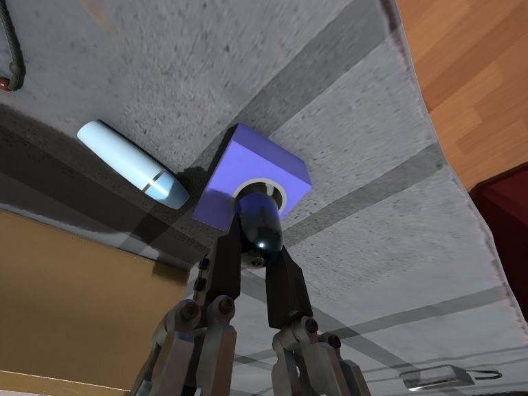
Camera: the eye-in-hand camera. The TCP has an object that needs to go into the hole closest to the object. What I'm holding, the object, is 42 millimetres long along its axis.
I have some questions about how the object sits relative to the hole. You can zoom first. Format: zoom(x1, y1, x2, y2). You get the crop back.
zoom(200, 160, 330, 290)
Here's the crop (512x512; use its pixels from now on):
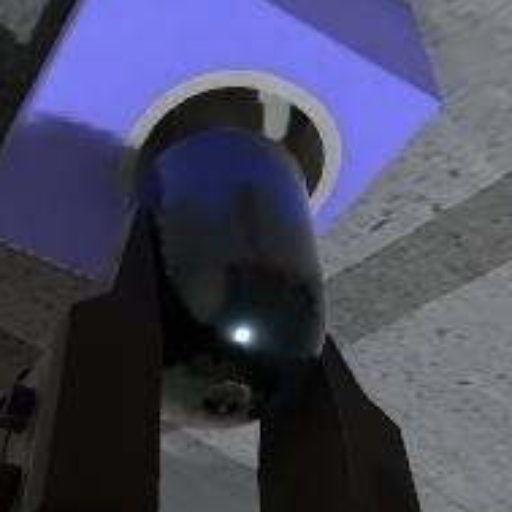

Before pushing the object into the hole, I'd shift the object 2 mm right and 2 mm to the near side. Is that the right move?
No. Tilt the object's tail end 6° left, pivoting on its leading end. Then make that move, and push it straight in.
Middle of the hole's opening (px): (227, 173)
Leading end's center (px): (215, 205)
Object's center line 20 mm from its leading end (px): (220, 286)
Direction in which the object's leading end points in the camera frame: [-0.08, -0.61, 0.79]
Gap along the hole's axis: 8 mm
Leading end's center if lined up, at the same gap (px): (225, 199)
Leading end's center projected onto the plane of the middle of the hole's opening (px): (217, 179)
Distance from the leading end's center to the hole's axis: 3 mm
